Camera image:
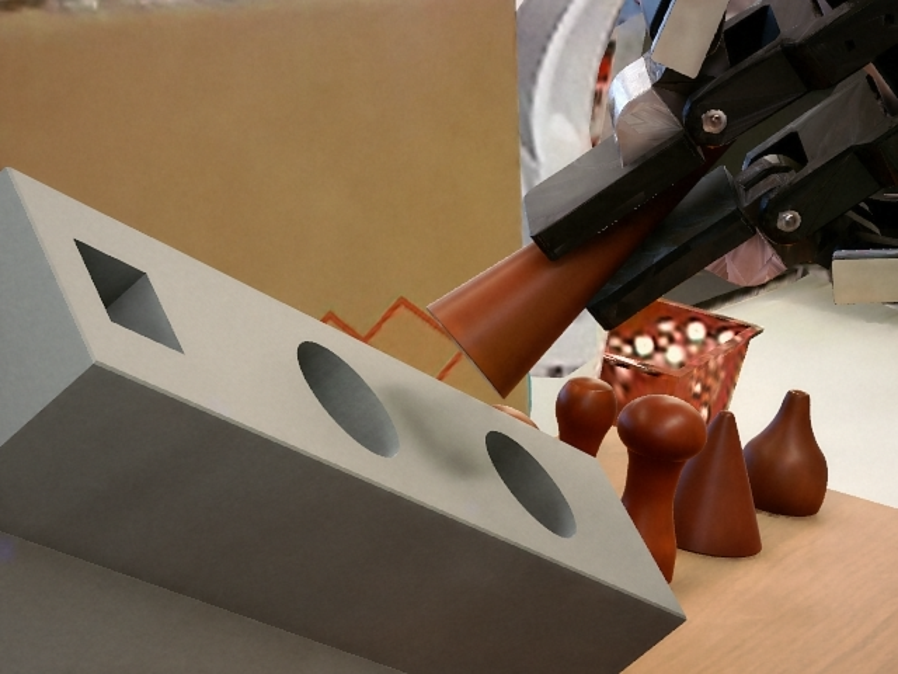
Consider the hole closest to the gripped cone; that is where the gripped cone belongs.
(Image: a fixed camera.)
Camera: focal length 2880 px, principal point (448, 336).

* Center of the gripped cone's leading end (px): (464, 353)
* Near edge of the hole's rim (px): (329, 414)
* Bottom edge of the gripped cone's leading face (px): (503, 400)
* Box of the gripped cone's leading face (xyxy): [425, 307, 503, 400]
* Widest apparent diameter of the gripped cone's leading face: 121 px
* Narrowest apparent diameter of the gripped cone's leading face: 3 px
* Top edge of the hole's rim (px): (300, 342)
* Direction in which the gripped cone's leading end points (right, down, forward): [-0.77, 0.64, -0.02]
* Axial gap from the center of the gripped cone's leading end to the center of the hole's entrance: 19 mm
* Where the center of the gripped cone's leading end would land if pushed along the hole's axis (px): (395, 412)
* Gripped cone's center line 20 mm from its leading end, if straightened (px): (536, 292)
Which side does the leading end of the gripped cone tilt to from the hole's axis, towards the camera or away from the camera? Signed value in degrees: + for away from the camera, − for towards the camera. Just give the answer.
-18
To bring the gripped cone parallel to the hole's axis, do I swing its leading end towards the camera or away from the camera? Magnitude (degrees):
18° away
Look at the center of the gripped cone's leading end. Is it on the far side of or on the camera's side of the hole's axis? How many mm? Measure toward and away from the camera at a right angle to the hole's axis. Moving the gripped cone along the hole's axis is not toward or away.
17 mm to the far side
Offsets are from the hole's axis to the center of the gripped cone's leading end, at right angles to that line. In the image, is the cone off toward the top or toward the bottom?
Bottom
